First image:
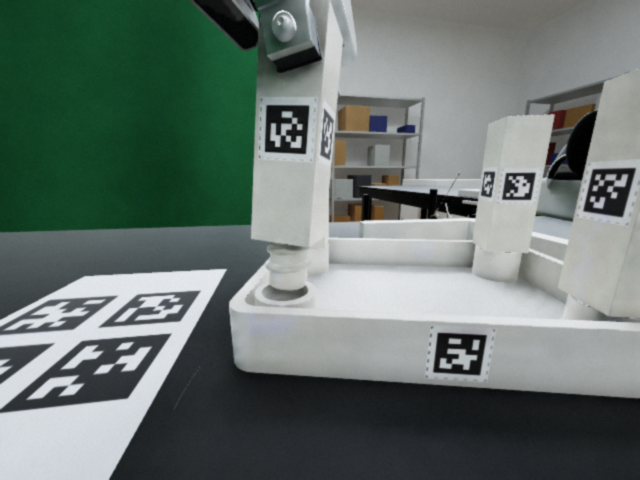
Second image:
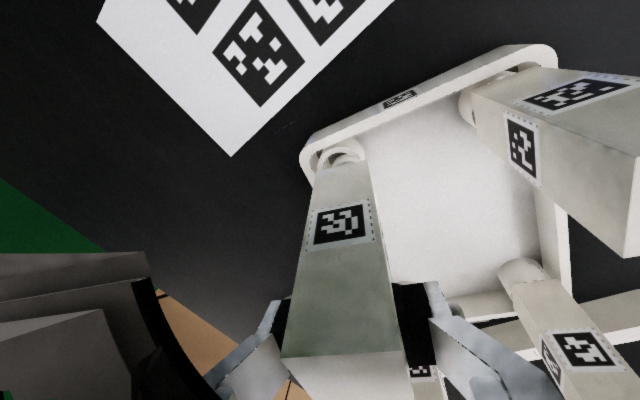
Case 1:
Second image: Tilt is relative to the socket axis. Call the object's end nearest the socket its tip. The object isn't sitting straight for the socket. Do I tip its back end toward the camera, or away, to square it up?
Toward
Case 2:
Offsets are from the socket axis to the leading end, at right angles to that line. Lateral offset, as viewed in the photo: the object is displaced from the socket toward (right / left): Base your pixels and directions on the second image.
Right
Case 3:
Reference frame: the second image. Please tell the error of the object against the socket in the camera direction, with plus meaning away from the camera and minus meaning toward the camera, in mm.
-3 mm
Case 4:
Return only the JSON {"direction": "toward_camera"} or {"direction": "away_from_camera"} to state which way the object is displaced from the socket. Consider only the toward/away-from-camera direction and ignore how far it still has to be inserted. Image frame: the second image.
{"direction": "toward_camera"}
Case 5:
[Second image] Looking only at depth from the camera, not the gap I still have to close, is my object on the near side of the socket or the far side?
It's on the near side.
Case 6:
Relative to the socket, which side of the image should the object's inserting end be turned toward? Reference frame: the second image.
Right
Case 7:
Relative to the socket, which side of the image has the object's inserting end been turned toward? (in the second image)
Left
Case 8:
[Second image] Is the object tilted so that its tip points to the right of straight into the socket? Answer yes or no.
no
